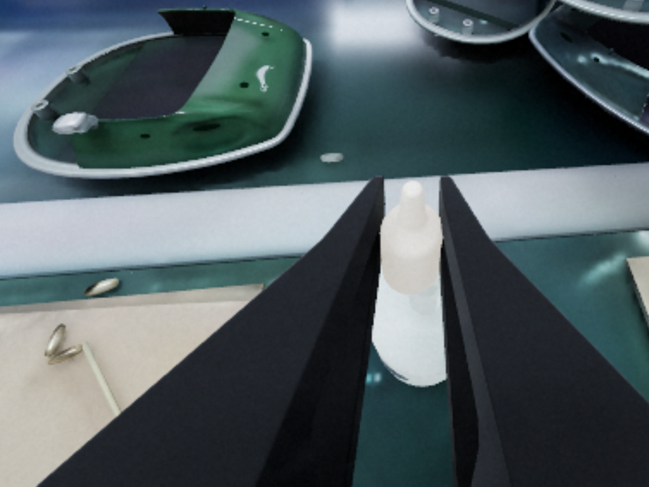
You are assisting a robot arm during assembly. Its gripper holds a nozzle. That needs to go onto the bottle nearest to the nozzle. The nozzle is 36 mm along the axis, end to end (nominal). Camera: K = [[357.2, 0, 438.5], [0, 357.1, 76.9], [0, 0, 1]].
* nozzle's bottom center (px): (411, 262)
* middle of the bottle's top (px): (424, 281)
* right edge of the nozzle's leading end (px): (440, 259)
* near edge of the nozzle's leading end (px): (413, 294)
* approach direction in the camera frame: [-0.02, 0.71, 0.71]
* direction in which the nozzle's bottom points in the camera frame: [-0.03, 0.80, 0.60]
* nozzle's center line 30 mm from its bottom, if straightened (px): (406, 218)
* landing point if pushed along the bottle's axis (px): (413, 285)
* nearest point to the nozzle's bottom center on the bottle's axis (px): (424, 257)

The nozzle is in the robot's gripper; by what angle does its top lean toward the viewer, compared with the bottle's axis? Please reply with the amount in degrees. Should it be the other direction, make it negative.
-8

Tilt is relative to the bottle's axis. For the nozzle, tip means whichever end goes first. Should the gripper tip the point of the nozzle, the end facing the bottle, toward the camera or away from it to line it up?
Away from it

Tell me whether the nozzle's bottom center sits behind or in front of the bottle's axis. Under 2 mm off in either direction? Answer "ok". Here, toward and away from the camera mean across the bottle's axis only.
ok

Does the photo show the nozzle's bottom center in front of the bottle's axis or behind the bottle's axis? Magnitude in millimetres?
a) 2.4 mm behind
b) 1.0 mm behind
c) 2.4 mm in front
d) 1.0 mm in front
d
